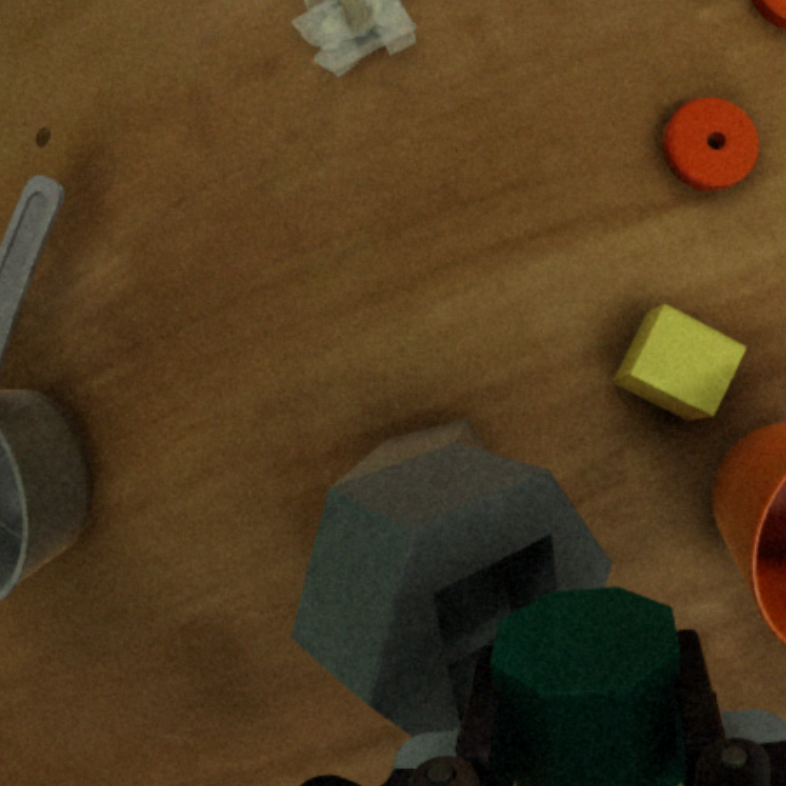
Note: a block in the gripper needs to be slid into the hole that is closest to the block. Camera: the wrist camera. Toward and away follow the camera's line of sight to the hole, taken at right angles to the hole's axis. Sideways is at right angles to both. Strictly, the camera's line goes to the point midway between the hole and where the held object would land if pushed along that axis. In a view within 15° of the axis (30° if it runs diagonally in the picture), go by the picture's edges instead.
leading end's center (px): (535, 673)
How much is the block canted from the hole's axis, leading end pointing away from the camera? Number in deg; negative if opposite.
2
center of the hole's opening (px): (505, 628)
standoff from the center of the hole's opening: 2.24 cm
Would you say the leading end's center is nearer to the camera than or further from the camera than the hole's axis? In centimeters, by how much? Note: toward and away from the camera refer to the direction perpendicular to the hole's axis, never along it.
0.83 cm nearer
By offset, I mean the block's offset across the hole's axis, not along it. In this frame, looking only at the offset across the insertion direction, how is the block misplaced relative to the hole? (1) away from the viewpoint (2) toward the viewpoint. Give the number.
2
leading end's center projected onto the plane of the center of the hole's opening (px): (474, 638)
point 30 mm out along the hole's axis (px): (590, 671)
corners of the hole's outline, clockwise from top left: (432, 593), (551, 533), (564, 654), (459, 721)
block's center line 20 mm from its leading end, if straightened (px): (600, 707)
